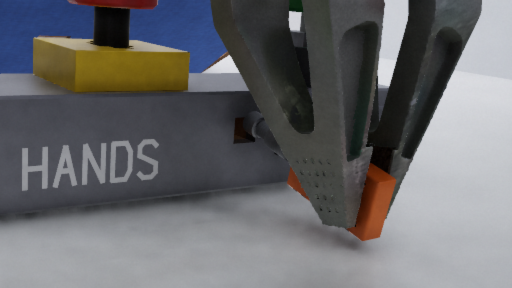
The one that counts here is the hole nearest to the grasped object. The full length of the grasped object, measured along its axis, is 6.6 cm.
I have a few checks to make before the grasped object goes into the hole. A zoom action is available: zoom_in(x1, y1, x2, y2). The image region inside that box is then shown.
zoom_in(190, 60, 290, 160)
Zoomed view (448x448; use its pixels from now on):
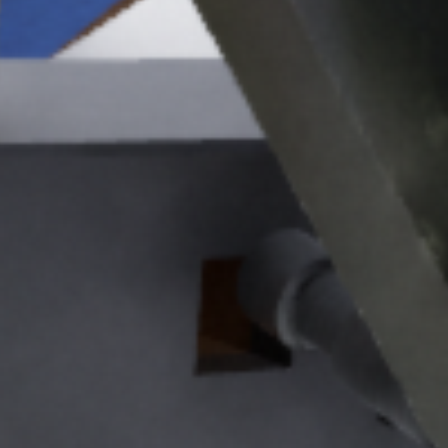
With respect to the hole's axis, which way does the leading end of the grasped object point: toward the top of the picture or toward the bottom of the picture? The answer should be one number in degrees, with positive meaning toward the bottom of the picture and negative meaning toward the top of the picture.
-10.6
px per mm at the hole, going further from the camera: 10.1
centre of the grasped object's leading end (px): [274, 273]
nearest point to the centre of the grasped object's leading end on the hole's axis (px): [273, 324]
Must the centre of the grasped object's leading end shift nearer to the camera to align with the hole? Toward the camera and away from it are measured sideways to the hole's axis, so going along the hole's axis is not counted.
no
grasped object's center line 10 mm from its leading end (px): [347, 324]
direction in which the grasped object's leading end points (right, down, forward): [-0.56, -0.41, 0.72]
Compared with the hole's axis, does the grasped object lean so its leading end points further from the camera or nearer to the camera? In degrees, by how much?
nearer, 4.9°
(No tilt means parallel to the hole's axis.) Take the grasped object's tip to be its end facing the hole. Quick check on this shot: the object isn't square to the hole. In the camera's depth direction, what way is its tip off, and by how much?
Toward the camera, 4.9°
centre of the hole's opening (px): [247, 314]
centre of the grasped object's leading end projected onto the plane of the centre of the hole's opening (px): [247, 263]
